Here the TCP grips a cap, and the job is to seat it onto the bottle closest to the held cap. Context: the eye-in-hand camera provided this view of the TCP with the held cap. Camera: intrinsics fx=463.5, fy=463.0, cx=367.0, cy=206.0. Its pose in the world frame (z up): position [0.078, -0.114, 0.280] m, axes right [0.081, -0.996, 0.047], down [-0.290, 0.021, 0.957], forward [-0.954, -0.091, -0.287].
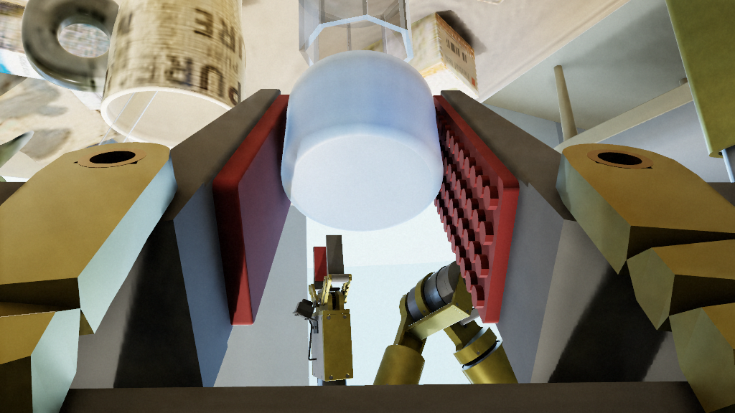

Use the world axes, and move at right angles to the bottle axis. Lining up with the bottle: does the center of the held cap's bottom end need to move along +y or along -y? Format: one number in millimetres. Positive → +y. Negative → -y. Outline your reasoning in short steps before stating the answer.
Move right ≈ -0.2 mm, along [0.09, -1.00, 0.00]
Move to the far side ≈ 0.3 mm, along [-1.00, -0.09, 0.00]
y: -0.2 × -1.0 + 0.3 × -0.09 = 0.2 mm
Final answer: 0.2
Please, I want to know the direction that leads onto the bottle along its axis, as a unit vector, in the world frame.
[0.00, 0.00, -1.00]
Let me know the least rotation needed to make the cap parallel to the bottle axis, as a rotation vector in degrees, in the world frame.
[3, -23, 0]
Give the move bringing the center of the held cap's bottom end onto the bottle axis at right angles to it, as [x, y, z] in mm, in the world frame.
[-0.3, 0.2, 0.0]
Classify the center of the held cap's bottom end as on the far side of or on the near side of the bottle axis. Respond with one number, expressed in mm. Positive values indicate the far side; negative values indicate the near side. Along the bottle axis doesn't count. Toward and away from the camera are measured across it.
-0.3
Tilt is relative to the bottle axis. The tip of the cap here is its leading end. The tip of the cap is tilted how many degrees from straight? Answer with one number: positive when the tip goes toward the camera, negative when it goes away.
-23°
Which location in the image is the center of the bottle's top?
[357, 54]
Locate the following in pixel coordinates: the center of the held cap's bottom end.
[361, 112]
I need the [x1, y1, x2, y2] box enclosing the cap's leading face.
[288, 47, 433, 163]
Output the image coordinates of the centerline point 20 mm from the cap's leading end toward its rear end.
[362, 178]
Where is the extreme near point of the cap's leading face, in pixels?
[358, 47]
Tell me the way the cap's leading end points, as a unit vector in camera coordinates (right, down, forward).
[-0.02, -0.77, 0.64]
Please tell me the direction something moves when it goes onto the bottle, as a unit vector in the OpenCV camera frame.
[-0.05, -0.96, 0.29]
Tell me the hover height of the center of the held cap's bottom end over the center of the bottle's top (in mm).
15.2 mm
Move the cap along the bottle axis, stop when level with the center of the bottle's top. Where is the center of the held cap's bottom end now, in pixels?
[358, 53]
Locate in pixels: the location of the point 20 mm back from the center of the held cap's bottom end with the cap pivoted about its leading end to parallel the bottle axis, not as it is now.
[365, 198]
